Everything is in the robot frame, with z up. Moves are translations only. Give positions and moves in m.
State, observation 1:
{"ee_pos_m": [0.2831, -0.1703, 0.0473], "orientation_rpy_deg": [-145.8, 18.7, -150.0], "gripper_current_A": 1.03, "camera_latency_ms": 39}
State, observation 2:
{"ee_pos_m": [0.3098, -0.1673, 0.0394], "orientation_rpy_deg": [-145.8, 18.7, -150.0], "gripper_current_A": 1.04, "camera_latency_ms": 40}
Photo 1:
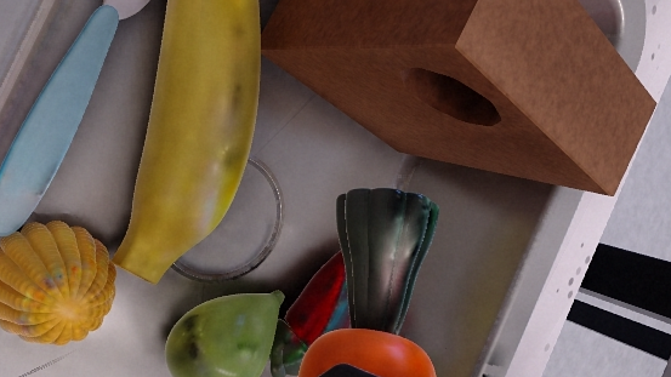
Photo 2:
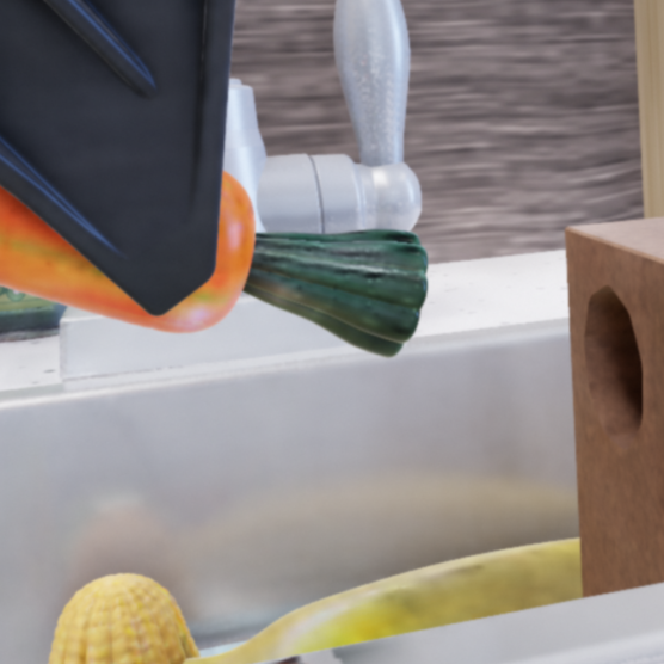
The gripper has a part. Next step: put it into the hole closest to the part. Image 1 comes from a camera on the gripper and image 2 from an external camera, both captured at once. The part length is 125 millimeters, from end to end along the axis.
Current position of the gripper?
[0.3098, -0.1673, 0.0394]
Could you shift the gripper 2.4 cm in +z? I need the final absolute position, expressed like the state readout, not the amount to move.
[0.3098, -0.1673, 0.0634]
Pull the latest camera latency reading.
40 ms
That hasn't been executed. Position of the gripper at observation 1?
[0.2831, -0.1703, 0.0473]
